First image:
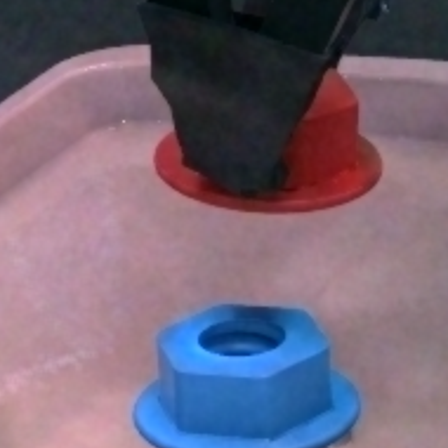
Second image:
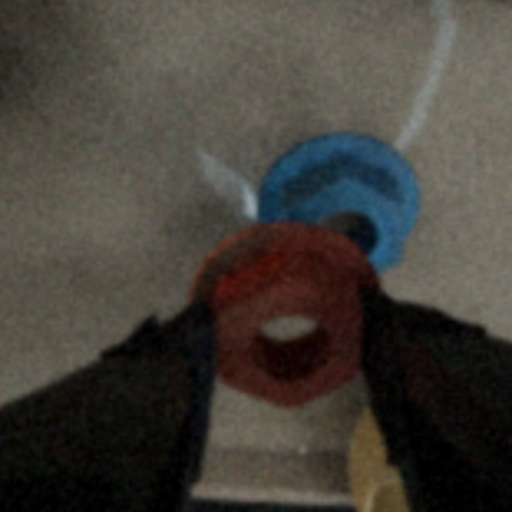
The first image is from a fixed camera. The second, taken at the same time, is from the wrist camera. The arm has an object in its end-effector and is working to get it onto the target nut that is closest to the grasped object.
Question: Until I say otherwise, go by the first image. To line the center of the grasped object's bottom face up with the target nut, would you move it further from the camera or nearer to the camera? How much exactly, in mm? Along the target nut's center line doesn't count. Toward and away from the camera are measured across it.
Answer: Nearer, 12 mm
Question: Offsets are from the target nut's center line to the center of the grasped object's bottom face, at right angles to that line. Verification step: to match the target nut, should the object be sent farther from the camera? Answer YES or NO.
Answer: NO
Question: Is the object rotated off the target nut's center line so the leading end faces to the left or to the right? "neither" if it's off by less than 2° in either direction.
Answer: Left
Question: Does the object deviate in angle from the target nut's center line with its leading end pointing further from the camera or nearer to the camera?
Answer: Further
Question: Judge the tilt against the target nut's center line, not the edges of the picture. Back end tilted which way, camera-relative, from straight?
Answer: Toward the camera.
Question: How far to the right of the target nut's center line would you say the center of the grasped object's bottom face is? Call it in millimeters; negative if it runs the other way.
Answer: 5
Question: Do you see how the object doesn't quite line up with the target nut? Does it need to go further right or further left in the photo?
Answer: It needs to go further left.
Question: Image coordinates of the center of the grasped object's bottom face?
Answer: [267, 169]
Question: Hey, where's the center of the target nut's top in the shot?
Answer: [241, 336]
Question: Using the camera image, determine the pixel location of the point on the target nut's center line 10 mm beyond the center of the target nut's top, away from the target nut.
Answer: [238, 275]
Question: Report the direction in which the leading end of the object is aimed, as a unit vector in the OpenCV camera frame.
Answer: [-0.01, 0.91, 0.42]
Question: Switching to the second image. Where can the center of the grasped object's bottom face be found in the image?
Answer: [285, 304]
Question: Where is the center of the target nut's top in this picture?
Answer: [345, 238]
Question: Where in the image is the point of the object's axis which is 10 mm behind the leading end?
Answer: [289, 337]
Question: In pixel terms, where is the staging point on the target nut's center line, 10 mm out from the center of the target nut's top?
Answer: [351, 269]
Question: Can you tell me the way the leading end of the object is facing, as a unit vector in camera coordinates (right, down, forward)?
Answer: [0.02, -0.55, 0.83]
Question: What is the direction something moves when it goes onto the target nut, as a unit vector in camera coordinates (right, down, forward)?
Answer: [0.02, -0.63, 0.78]
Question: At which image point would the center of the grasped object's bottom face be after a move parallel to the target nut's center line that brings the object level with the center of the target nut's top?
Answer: [279, 234]
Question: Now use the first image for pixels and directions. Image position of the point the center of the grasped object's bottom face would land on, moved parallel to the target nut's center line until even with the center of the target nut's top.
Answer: [275, 300]
